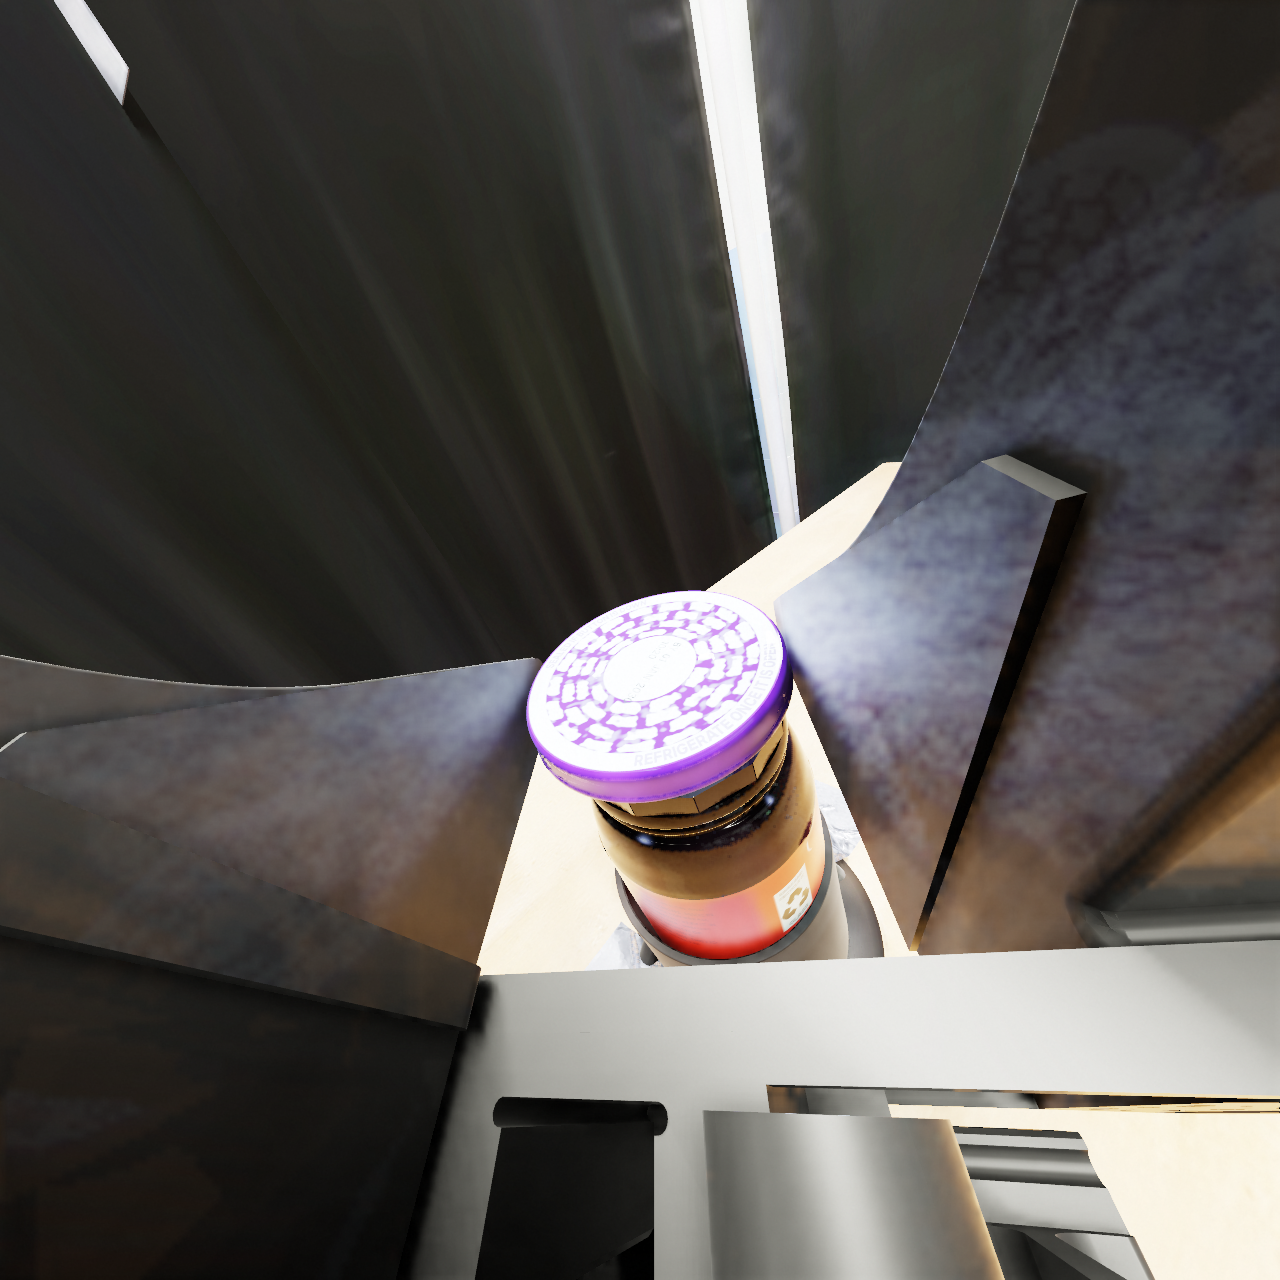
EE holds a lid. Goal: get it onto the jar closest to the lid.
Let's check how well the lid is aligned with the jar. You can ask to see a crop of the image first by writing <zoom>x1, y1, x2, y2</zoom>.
<zoom>460, 420, 880, 840</zoom>
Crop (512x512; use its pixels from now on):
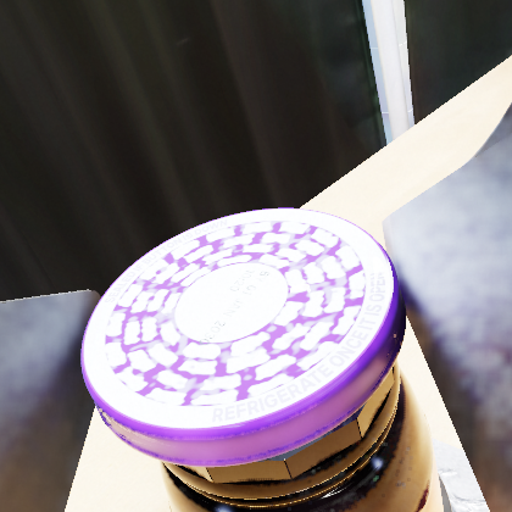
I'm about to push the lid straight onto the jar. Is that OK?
Not yet. Swing the lid's top 3° away from the camera, pivoting on its bottom. Shift the lid 1.4 mm right and 5.2 mm away from the camera. Then slide it straight on.
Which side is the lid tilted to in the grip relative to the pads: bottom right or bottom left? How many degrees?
left, 1°
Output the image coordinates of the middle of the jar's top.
[256, 351]
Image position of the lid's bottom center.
[239, 324]
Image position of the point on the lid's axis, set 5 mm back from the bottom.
[233, 307]
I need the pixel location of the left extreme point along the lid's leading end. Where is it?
[92, 380]
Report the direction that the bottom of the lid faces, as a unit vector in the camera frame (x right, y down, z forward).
[0.30, 0.77, 0.56]
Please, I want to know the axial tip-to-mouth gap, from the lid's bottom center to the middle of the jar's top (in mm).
13.3 mm
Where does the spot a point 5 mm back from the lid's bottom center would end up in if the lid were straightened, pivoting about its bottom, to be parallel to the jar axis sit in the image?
[232, 306]
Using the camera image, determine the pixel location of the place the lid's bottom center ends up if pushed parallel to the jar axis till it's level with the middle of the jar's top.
[256, 368]
